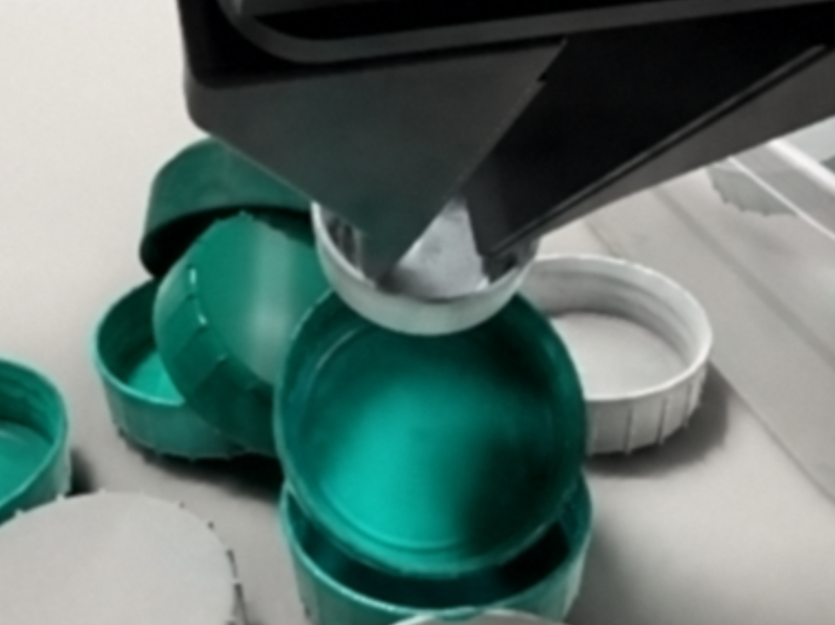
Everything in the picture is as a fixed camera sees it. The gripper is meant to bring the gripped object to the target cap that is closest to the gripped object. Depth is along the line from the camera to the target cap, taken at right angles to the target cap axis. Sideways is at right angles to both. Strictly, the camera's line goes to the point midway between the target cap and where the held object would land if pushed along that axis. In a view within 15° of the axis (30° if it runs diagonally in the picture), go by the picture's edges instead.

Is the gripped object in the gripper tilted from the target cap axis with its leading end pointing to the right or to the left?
Right
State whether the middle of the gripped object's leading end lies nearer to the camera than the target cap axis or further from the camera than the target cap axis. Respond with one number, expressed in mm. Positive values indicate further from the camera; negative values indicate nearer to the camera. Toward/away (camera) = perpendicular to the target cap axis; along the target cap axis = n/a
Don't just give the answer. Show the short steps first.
Leading end at [420, 248], target cap at [431, 406]
Gap along the axis ≈ 10.7 mm
Pushed straight in, it lands at [408, 279]
Its miss has a component of 103.9 px further from the camera
Scale that way ≈ 7.15 px/mm
Offset = 103.9 / 7.15 = 14.5 mm
Final answer: 14.5
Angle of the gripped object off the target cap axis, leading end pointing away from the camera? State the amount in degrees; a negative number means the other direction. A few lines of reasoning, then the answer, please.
If it were straight, the gripped object would be seen about 25° from end-on
It's seen about 34° from end-on
Its back end leans 34 - 25 = 9° further from the camera, so its leading end points nearer to the camera
Final answer: -9
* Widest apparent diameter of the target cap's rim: 309 px
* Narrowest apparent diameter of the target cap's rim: 288 px
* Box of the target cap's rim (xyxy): [281, 267, 579, 564]
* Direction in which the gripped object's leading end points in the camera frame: [-0.03, 0.60, 0.80]
